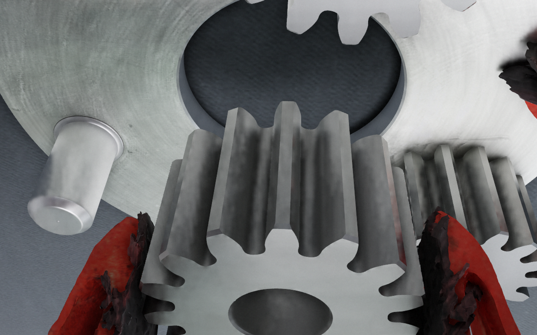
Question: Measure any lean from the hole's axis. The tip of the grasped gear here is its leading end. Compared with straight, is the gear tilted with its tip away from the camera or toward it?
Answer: It's tilted with its tip away from the camera.
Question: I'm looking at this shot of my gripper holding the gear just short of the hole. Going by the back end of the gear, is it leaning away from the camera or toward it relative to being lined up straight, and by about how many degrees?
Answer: Toward the camera, 5°
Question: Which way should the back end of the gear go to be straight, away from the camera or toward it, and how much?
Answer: Away from the camera, 5 degrees.
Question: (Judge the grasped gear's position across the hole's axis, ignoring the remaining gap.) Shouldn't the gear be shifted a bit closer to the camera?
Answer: No
